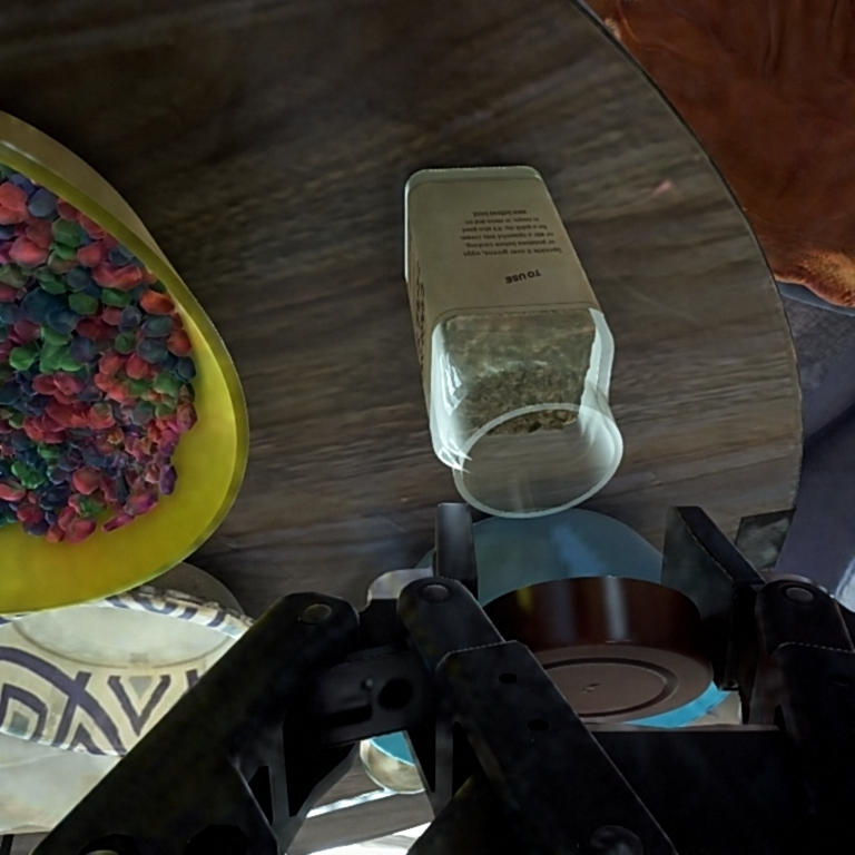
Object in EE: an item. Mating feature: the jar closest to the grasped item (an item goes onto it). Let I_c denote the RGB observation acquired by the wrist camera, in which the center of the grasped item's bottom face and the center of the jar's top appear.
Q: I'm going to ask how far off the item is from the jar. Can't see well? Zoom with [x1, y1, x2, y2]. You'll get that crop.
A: [300, 310, 810, 820]
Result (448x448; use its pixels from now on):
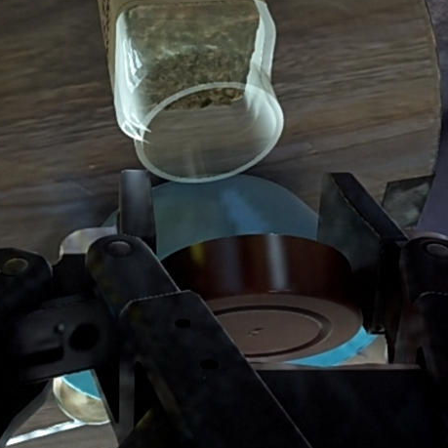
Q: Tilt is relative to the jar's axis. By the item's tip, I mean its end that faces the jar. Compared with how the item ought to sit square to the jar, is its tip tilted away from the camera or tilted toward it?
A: Toward it
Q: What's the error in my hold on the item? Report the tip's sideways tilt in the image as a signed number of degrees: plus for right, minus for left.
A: 9°
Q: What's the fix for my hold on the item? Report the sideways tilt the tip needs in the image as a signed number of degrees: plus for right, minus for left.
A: -9°
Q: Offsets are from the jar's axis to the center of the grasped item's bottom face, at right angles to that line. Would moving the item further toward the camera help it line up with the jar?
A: Yes
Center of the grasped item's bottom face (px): (248, 278)
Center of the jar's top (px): (209, 136)
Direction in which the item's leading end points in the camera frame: [0.01, -0.79, 0.62]
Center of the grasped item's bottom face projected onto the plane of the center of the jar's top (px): (211, 150)
